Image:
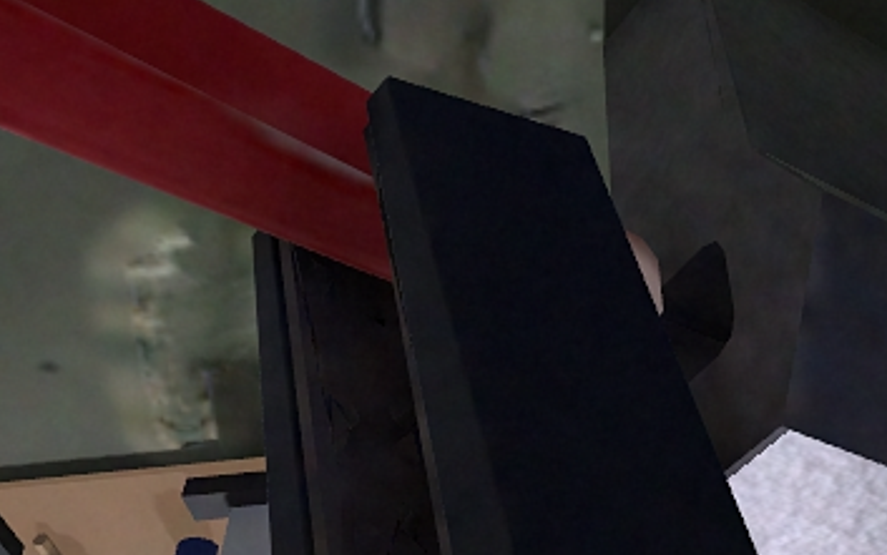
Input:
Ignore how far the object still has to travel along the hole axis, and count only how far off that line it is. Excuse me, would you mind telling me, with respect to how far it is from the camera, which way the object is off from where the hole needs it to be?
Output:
Too far from the camera
